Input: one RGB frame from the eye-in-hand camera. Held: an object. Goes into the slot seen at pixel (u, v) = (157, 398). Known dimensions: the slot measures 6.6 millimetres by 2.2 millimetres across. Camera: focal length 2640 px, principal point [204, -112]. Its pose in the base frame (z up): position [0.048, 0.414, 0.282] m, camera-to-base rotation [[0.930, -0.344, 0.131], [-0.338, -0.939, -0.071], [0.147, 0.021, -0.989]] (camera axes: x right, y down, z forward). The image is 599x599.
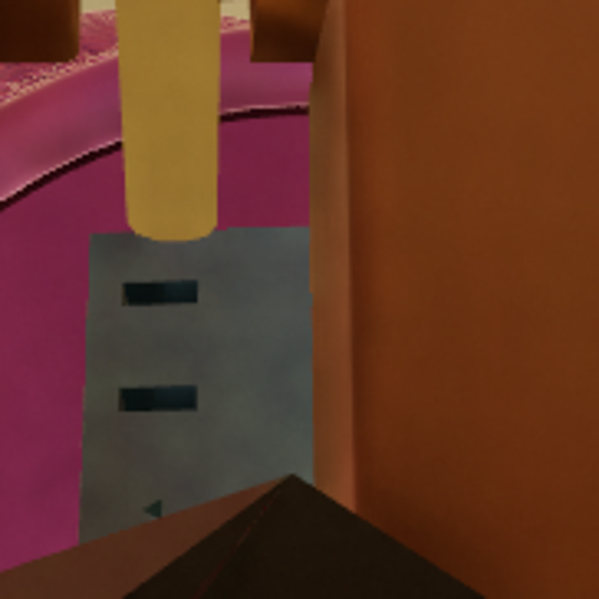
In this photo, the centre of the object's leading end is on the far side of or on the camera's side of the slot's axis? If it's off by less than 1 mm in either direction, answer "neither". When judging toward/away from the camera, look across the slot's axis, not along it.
Camera's side
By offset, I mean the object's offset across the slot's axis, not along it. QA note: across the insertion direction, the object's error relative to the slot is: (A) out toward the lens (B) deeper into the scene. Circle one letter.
A
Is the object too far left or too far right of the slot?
right
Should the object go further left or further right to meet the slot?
left
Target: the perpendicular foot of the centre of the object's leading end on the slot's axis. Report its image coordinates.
[74, 83]
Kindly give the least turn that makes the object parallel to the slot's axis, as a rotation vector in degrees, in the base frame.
[-5, -3, 2]
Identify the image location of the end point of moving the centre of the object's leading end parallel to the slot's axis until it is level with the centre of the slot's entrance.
[238, 526]
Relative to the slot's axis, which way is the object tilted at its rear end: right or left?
Right
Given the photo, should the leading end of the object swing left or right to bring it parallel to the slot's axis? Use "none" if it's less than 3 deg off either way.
Right
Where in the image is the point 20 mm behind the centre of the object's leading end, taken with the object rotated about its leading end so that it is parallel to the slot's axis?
[138, 77]
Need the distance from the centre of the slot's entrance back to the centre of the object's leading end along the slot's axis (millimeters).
53.1
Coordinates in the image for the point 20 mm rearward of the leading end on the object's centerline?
[170, 93]
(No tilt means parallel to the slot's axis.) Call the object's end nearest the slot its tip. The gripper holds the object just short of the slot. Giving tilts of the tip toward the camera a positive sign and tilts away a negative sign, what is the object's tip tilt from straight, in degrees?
-4.3°
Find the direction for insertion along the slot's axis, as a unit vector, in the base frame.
[0.00, -0.61, -0.79]
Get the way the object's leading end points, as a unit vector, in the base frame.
[-0.07, -0.54, -0.84]
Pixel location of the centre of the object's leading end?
[172, 231]
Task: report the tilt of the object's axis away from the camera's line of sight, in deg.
23.6
